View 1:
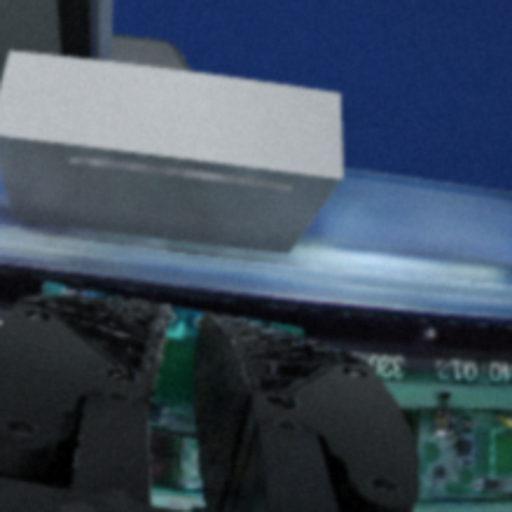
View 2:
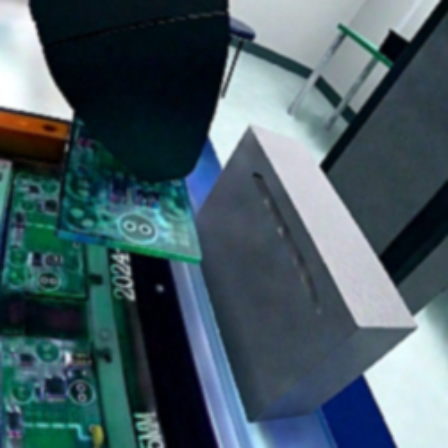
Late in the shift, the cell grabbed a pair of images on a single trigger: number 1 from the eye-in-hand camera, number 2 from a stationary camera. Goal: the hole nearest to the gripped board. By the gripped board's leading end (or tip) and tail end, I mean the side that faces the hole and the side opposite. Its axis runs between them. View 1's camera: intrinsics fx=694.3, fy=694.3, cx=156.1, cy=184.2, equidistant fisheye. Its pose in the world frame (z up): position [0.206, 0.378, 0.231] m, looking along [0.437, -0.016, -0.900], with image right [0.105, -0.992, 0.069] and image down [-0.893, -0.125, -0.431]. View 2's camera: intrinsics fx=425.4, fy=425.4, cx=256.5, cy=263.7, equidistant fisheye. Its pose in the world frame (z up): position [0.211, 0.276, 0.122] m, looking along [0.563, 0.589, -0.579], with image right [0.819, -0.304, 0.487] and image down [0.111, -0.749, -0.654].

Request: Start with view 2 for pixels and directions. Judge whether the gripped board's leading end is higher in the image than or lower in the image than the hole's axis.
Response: higher

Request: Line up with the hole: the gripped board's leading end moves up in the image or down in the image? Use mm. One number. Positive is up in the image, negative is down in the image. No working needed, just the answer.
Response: -12

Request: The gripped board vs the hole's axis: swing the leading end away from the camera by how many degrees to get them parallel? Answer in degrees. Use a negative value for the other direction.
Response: +3

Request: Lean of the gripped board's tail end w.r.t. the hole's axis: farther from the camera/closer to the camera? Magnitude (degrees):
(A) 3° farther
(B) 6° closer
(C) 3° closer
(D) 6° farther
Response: A

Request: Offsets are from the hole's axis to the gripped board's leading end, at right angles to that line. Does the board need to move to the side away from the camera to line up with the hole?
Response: Yes

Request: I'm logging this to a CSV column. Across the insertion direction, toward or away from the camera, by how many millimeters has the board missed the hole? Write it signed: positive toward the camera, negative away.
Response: 9
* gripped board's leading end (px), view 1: [174, 306]
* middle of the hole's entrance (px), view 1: [182, 172]
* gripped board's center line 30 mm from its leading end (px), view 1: [153, 423]
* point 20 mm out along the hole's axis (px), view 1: [175, 235]
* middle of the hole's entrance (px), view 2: [284, 230]
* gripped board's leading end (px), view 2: [183, 169]
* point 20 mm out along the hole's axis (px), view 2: [235, 221]
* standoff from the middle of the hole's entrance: 45 mm
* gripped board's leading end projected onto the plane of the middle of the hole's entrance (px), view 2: [308, 201]
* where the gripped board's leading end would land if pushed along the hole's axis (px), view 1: [189, 149]

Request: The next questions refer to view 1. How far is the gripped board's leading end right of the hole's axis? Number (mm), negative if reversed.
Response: +2

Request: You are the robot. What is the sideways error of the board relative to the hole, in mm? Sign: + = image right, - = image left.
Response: +2 mm

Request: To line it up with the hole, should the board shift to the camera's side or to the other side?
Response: the other side

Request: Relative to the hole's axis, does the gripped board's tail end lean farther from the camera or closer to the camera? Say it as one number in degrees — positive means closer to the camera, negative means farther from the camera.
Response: +1

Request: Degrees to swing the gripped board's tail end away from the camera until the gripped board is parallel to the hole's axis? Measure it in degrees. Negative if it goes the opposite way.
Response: +1
